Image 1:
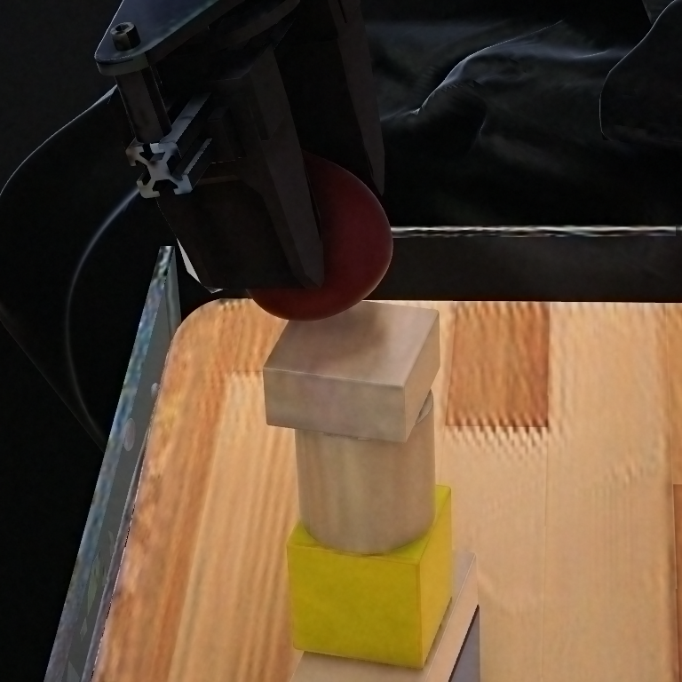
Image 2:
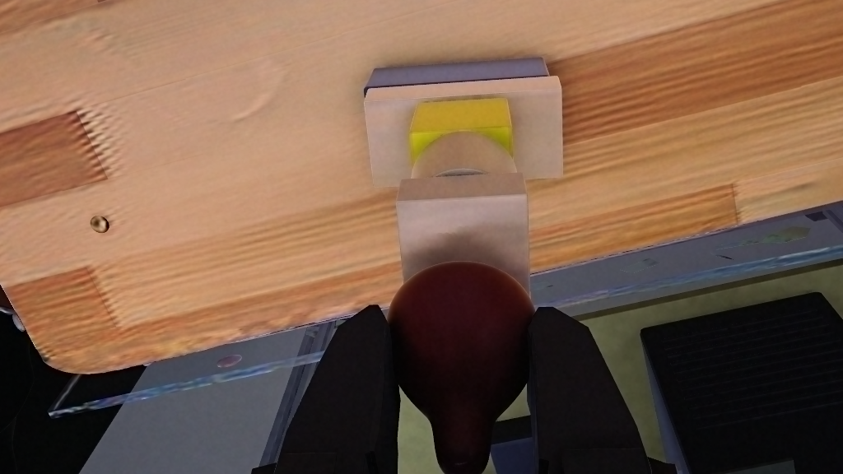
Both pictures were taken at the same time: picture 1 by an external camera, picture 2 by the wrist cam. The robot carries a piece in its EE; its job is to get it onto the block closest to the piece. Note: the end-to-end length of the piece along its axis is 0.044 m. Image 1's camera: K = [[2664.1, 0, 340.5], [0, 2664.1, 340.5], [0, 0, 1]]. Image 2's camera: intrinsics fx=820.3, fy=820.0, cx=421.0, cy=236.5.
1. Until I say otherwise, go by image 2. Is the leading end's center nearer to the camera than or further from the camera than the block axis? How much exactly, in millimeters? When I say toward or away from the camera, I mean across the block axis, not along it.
further, 3.4 mm

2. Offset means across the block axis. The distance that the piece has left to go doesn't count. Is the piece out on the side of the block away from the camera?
Yes

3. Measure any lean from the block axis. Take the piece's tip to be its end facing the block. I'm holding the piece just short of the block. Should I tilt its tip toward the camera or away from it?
Away from the camera.
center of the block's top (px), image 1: [352, 337]
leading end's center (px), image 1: [335, 293]
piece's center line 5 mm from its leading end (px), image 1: [325, 272]
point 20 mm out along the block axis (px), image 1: [348, 253]
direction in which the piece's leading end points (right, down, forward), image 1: [0.41, 0.82, 0.40]
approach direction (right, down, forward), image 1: [0.04, 0.84, 0.55]
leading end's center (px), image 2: [461, 291]
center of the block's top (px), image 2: [464, 258]
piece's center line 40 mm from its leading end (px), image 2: [462, 460]
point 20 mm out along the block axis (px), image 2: [464, 301]
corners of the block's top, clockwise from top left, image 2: [393, 201], [528, 193], [532, 313], [405, 318]
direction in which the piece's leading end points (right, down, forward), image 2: [0.03, -0.74, 0.67]
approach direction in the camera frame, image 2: [0.05, -0.42, 0.91]
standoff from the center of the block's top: 9.6 mm
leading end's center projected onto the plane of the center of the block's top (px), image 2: [461, 271]
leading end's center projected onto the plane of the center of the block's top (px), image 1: [337, 332]
